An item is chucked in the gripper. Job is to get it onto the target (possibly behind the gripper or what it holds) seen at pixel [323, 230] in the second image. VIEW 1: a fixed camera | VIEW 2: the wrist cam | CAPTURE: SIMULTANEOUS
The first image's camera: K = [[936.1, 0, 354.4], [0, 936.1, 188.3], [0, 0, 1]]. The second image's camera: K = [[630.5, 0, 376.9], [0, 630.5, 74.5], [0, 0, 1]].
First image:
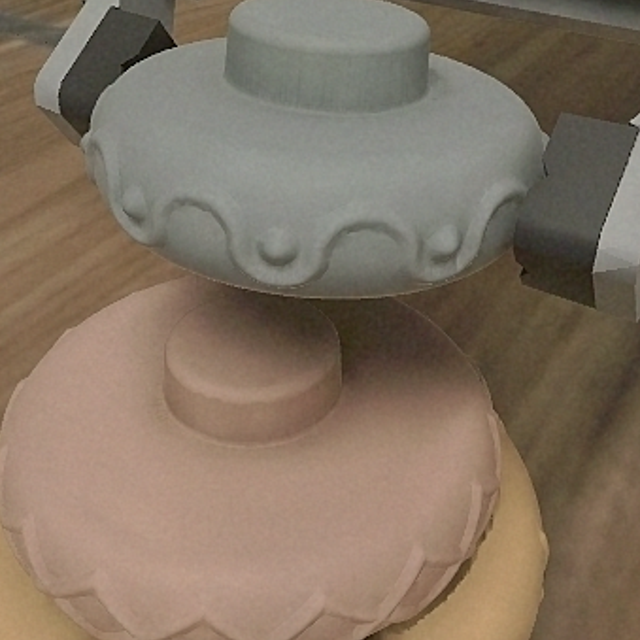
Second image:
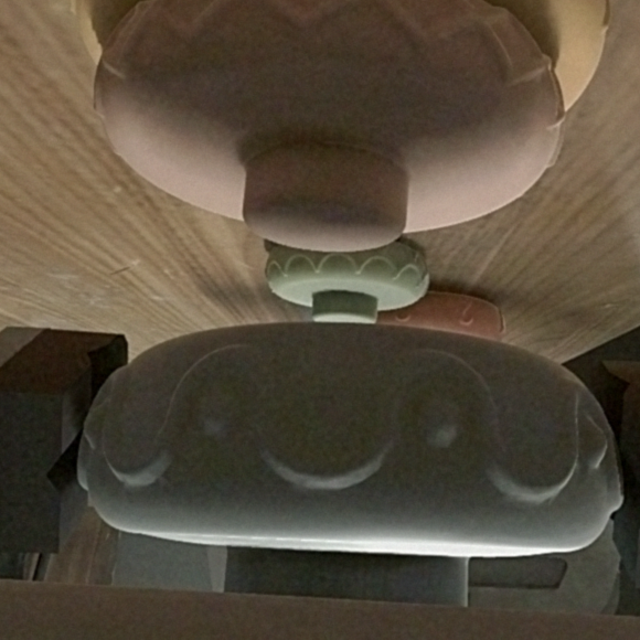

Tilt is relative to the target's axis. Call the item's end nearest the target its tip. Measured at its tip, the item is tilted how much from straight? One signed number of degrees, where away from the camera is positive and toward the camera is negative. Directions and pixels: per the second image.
+5°
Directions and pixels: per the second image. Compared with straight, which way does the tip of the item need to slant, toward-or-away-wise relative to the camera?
Toward the camera
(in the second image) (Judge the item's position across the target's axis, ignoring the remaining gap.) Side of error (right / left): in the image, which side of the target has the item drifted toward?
Right
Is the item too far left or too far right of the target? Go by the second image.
right
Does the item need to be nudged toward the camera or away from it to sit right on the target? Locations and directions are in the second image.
Away from it
